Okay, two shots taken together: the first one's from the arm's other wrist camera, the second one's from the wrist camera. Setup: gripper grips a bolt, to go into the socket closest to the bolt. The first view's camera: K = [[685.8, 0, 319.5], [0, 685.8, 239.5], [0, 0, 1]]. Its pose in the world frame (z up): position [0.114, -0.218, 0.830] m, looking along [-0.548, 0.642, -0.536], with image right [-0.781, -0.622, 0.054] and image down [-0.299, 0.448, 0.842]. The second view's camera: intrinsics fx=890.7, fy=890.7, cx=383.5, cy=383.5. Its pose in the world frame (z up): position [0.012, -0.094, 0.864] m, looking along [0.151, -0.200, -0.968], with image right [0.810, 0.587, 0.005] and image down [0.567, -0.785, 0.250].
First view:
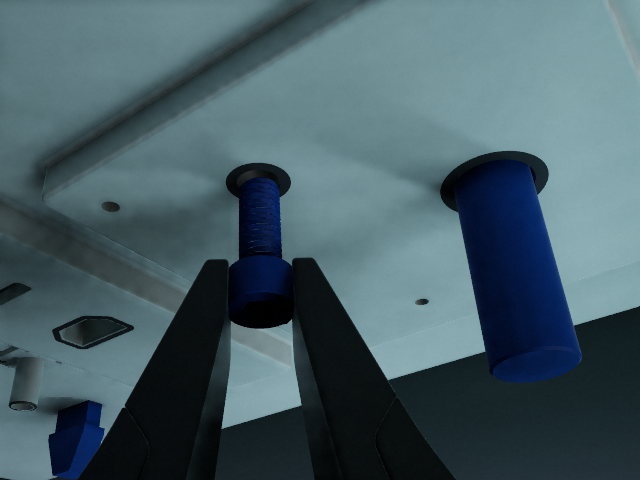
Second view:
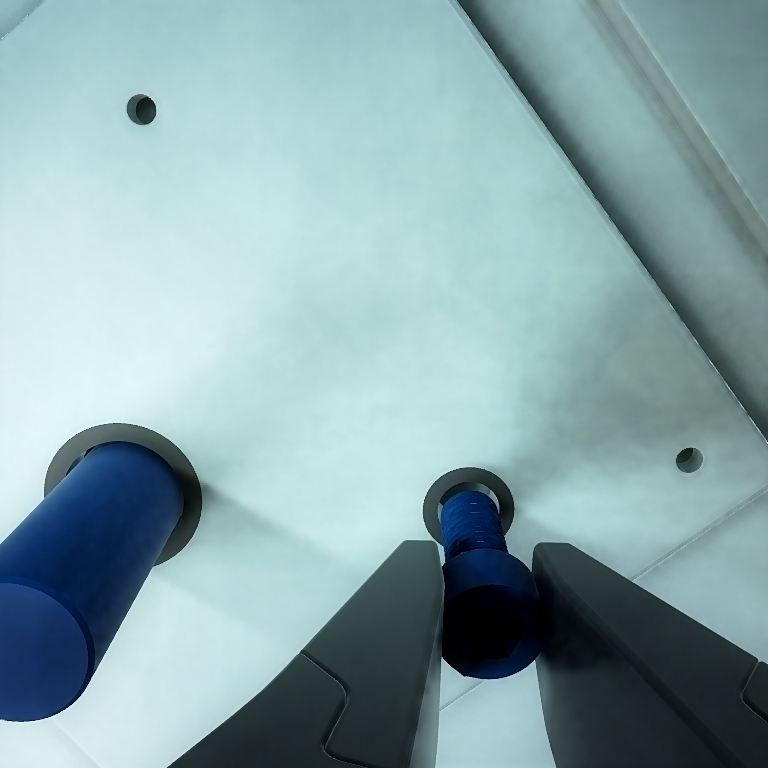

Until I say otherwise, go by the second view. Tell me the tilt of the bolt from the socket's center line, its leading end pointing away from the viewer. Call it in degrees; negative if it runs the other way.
-4

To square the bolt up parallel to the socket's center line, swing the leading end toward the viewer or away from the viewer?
away

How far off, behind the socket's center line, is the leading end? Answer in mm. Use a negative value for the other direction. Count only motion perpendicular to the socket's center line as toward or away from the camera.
-0.2

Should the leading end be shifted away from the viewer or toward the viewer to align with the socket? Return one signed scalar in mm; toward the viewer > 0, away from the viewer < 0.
-0.2
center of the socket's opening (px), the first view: [258, 183]
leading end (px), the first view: [259, 190]
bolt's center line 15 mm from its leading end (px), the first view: [260, 250]
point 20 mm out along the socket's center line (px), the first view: [259, 268]
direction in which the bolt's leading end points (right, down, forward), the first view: [-0.07, -0.80, 0.60]
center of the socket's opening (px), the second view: [468, 510]
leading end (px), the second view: [468, 514]
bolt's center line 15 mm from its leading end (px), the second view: [479, 570]
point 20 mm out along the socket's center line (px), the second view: [484, 574]
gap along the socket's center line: 1.7 mm
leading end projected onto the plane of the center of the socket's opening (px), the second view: [467, 509]
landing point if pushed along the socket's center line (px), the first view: [259, 183]

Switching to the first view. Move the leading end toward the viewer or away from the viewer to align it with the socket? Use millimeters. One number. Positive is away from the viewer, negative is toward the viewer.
-0.2
